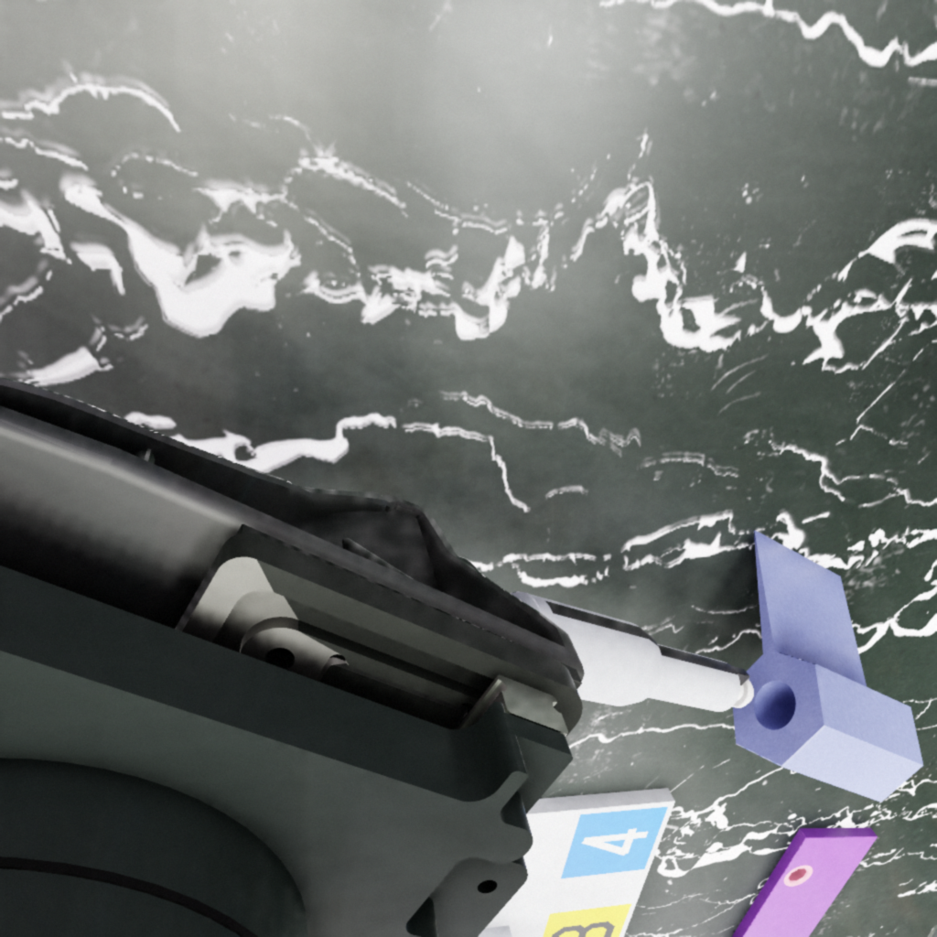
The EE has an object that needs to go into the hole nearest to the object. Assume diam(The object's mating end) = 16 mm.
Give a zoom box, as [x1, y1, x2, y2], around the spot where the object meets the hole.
[590, 580, 850, 840]
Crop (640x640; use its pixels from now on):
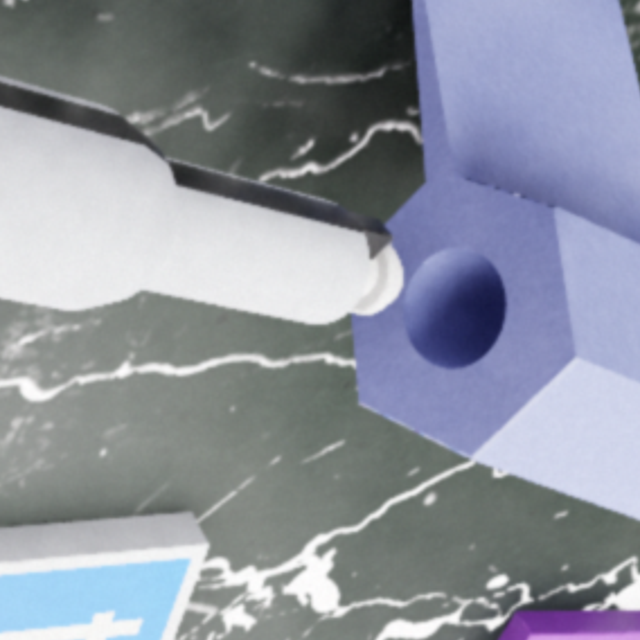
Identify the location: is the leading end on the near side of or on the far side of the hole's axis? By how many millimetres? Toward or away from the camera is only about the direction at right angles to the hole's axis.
0 mm
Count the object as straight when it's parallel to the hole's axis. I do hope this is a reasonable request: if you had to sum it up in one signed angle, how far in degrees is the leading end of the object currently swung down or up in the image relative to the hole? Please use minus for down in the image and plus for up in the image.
+5.2°
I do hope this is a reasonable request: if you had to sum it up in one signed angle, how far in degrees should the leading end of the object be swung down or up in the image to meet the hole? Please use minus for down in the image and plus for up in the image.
-5.2°
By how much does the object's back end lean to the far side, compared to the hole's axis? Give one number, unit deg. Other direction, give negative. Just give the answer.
-8.7
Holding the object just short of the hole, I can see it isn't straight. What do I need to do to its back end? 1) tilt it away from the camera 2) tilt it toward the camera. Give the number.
1
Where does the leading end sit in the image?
(378, 275)
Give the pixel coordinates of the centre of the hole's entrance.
(453, 307)
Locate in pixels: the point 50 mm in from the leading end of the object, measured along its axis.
(140, 219)
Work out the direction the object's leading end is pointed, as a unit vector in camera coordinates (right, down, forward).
[0.77, 0.30, 0.56]
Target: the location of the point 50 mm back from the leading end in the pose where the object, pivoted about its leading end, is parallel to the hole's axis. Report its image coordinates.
(109, 166)
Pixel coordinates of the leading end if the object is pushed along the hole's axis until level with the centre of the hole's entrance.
(452, 305)
